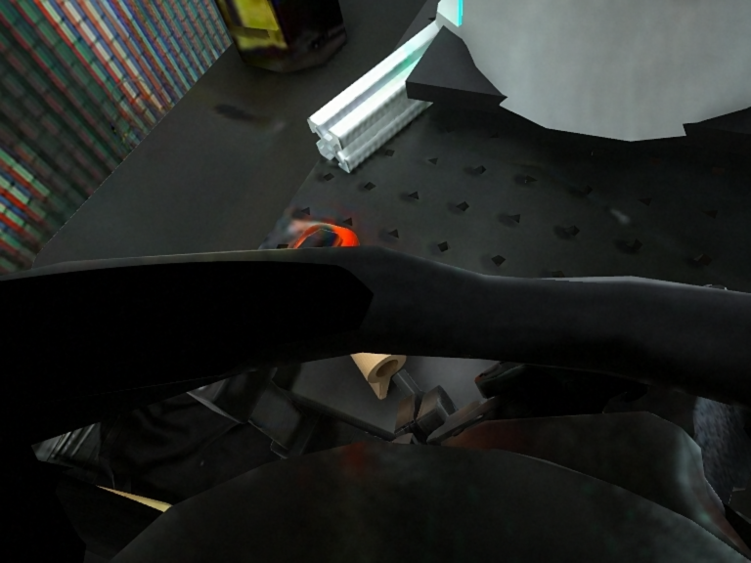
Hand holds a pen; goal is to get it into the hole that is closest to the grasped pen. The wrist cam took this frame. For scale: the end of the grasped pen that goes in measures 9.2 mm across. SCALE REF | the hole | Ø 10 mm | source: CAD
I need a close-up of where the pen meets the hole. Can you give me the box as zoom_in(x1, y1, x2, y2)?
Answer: zoom_in(350, 330, 450, 430)
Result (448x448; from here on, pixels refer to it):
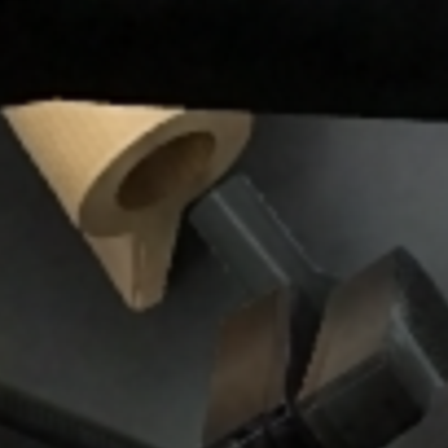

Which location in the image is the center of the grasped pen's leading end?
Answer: (215, 195)

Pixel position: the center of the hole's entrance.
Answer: (166, 170)

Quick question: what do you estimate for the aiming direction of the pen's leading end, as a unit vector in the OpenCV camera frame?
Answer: [-0.59, -0.74, 0.33]

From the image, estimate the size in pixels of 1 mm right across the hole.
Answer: 11.8

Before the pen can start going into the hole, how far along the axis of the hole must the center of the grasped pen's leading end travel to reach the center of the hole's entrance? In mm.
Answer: 3 mm

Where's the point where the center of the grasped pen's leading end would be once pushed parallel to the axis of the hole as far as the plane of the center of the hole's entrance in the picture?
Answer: (196, 167)

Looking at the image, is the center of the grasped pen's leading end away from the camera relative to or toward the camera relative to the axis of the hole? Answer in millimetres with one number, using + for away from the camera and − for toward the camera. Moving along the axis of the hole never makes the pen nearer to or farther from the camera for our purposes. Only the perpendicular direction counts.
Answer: 3

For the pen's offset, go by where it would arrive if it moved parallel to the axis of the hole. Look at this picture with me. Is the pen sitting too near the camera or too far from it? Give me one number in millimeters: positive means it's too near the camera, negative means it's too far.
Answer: -3 mm

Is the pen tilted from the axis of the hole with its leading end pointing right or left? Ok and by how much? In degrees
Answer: left, 2°

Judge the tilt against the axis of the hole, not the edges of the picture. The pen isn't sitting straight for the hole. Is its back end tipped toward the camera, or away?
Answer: Away

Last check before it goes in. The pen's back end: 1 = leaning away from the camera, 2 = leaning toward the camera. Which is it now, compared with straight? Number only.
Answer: 1
